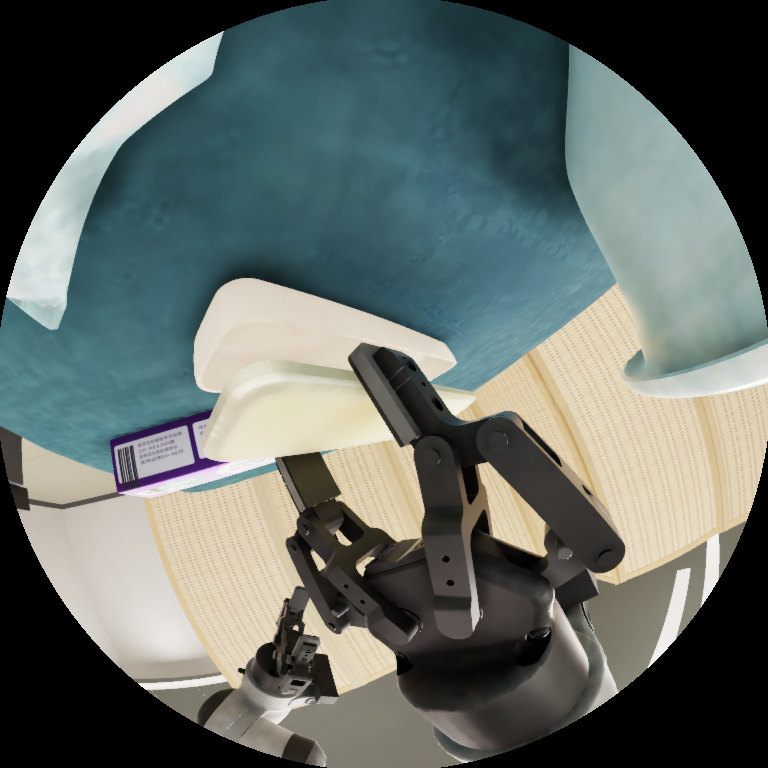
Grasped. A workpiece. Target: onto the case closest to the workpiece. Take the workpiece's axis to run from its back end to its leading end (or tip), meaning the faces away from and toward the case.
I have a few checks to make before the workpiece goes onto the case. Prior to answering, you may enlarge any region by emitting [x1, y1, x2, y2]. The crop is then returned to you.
[110, 160, 570, 620]
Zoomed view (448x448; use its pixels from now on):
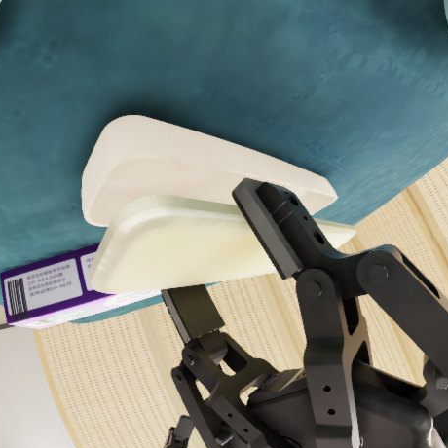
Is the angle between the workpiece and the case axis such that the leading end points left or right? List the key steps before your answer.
Leading end at [275, 245]
10 mm back along its center line: [284, 260]
If it were straight, that would be at [282, 261]
The difference has a component of 1.7 px right
At about 1.78 px/mm, that's 1.7 / 1.78 = 1.0 mm
Its back end leans asin(1.0 / 10) = 6° that way, so its leading end points left
So: left
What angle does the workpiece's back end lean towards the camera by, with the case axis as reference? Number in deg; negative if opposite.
7
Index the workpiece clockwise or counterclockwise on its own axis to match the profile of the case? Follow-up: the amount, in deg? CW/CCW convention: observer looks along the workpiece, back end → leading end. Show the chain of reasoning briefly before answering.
Across its leading end, its midline runs from [245, 269] to [310, 216]
Matched to the case, that would run from [246, 269] to [310, 216]
So it's rolled about 2° clockwise
So: 2° counterclockwise
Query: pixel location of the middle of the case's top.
[257, 205]
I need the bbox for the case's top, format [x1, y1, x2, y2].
[87, 156, 336, 226]
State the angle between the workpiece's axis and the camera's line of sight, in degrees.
73
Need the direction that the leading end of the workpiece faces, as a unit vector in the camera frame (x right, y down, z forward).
[-0.47, -0.79, 0.39]
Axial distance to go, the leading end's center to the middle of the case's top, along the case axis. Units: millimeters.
26.5 mm
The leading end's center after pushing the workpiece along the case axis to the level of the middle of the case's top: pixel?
[257, 205]
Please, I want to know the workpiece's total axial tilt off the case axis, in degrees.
9
